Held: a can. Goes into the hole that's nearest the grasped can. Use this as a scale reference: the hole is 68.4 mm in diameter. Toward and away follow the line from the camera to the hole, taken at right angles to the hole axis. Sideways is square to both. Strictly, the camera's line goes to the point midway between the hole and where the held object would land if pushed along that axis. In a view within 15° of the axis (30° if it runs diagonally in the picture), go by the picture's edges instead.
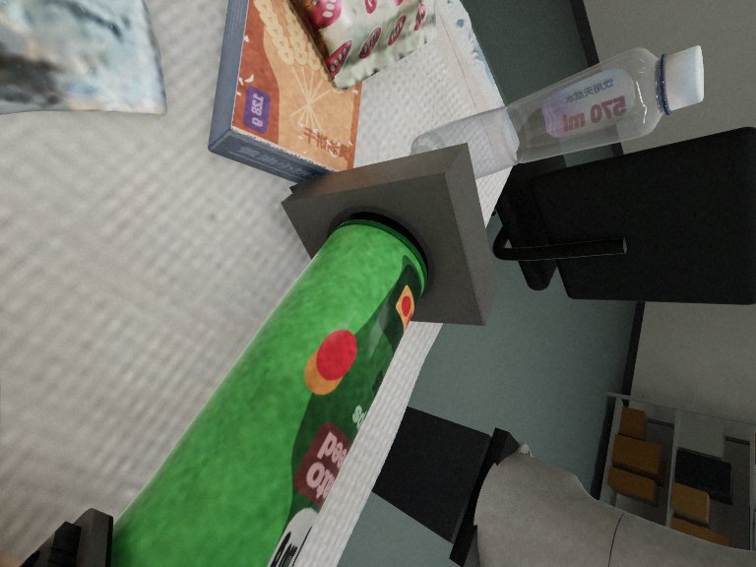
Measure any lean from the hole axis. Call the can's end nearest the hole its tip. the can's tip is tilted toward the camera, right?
yes

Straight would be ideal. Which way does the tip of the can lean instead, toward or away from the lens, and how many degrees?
Toward the lens, 4.3°

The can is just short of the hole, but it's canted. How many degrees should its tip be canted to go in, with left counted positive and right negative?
-3.5°

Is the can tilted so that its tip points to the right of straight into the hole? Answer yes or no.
no

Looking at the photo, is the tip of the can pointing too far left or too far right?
It's pointing too far left.
